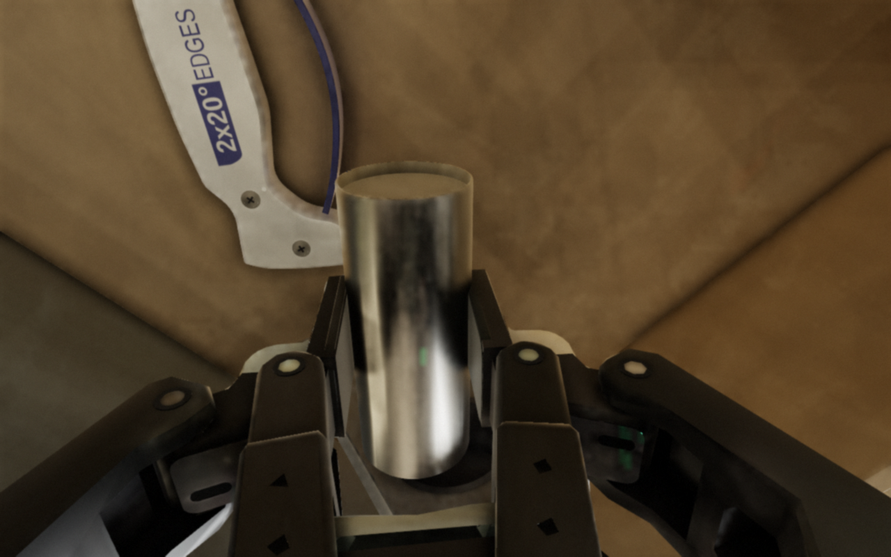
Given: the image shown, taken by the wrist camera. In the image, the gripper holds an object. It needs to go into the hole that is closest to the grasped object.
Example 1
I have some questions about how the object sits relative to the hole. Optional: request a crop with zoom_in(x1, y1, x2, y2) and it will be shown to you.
zoom_in(160, 17, 700, 557)
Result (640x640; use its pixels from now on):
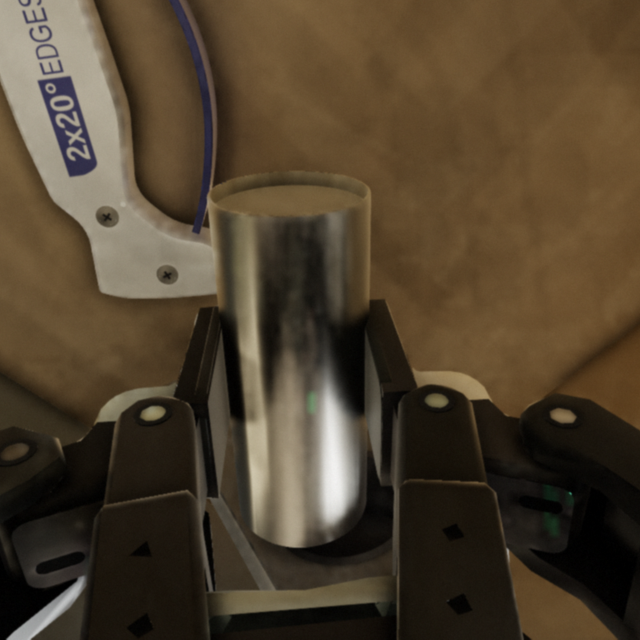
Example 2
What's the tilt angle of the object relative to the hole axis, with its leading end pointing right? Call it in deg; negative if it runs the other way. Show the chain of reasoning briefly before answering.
Leading end at (303, 498)
50 mm back along its center line: (295, 319)
If it were straight, that would be at (258, 325)
The difference has a component of 37.5 px right
At about 4.79 px/mm, that's 37.5 / 4.79 = 7.8 mm
Its tail end leans asin(7.8 / 50) = 9° that way, so its leading end points left
=> -9
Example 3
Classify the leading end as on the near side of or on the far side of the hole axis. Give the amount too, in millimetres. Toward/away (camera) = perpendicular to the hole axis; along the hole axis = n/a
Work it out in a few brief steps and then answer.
Leading end at (303, 498), hole at (345, 501)
Gap along the axis ≈ 7.5 mm
Pushed straight in, it lands at (308, 520)
Its miss has a component of 8.1 px to the near side
Scale that way ≈ 2.91 px/mm
Offset = 8.1 / 2.91 = 2.8 mm
=> 2.8 mm to the near side
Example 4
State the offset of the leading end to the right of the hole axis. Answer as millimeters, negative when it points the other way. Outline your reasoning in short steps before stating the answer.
Leading end at (303, 498), hole at (345, 501)
Gap along the axis ≈ 7.5 mm
Pushed straight in, it lands at (308, 520)
Its miss has a component of 39.7 px left
Scale that way ≈ 3.94 px/mm
Offset = 39.7 / 3.94 = 10.1 mm
=> -10.1
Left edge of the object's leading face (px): (239, 507)
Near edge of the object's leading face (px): (312, 547)
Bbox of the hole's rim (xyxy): [280, 455, 411, 556]
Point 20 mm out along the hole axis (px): (332, 442)
